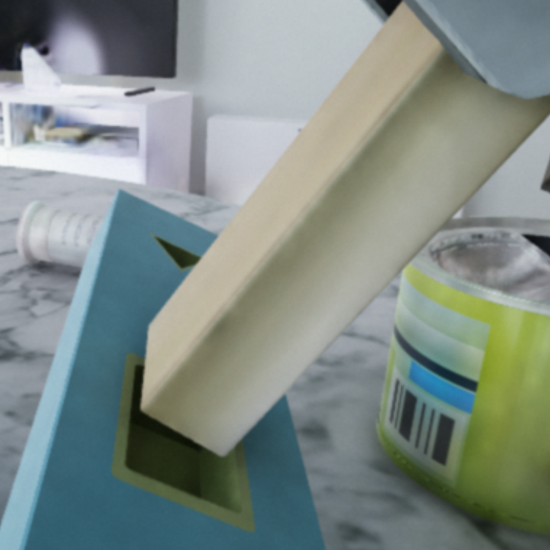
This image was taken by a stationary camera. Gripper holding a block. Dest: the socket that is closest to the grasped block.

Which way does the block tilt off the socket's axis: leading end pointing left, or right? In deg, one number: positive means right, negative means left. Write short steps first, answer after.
Leading end at (182, 387)
50 mm back along its center line: (397, 136)
If it were straight, that would be at (350, 105)
The difference has a component of 56.4 px right
At about 7.56 px/mm, that's 56.4 / 7.56 = 7.5 mm
Its rear end leans asin(7.5 / 50) = 9° that way, so its leading end points left
So: -9

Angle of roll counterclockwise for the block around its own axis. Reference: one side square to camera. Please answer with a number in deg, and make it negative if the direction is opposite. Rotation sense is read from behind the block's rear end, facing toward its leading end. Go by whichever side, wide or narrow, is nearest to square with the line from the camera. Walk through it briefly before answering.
Across its leading end, its midline runs from (142, 364) to (220, 410)
Square to the camera, that would run from (146, 356) to (218, 419)
So it's rolled about 22° counterclockwise
So: 22

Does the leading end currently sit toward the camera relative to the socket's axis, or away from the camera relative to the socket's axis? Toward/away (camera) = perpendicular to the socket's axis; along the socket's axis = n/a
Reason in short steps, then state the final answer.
Leading end at (182, 387), socket at (183, 431)
Gap along the axis ≈ 2.0 mm
Pushed straight in, it lands at (176, 397)
Its miss has a component of 25.6 px away from the camera
Scale that way ≈ 3.2 px/mm
Offset = 25.6 / 3.2 = 8.0 mm
So: away

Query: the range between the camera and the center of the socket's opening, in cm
10.8 cm

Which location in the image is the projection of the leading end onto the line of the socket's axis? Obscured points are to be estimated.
(189, 421)
